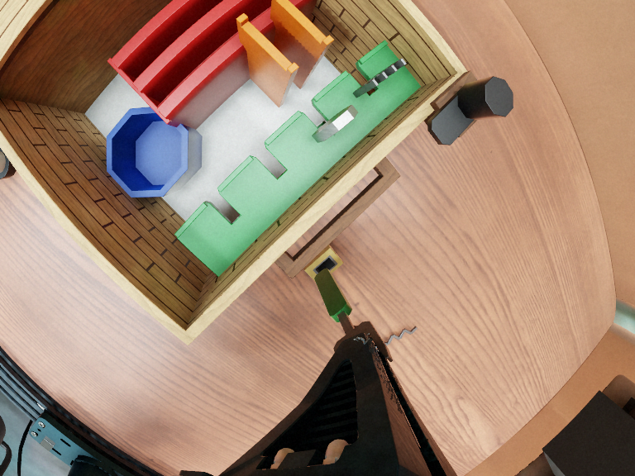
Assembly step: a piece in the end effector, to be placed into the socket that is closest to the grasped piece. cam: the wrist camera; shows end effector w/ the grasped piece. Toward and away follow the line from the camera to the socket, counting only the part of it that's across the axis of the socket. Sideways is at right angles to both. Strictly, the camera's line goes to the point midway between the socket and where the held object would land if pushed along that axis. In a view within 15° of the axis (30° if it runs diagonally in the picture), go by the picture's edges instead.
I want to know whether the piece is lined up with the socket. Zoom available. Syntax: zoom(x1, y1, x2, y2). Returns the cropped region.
zoom(270, 220, 370, 320)
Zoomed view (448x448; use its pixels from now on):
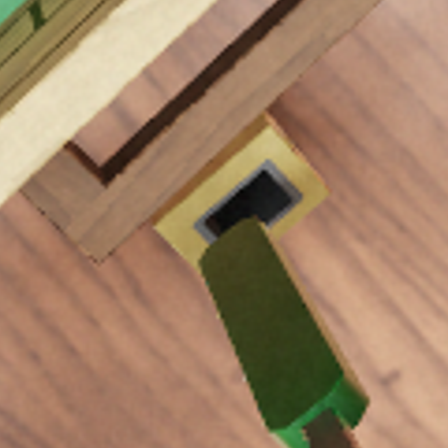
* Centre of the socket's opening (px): (248, 211)
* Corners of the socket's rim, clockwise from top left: (202, 222), (264, 168), (294, 200), (232, 254)
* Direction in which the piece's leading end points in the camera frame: [-0.16, -0.24, 0.96]
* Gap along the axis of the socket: 15 mm
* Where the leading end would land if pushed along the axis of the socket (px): (218, 214)
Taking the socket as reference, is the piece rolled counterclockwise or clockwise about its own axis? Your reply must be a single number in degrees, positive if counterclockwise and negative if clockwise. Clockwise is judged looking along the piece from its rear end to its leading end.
-2
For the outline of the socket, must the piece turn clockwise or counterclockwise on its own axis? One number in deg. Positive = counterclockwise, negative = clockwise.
2
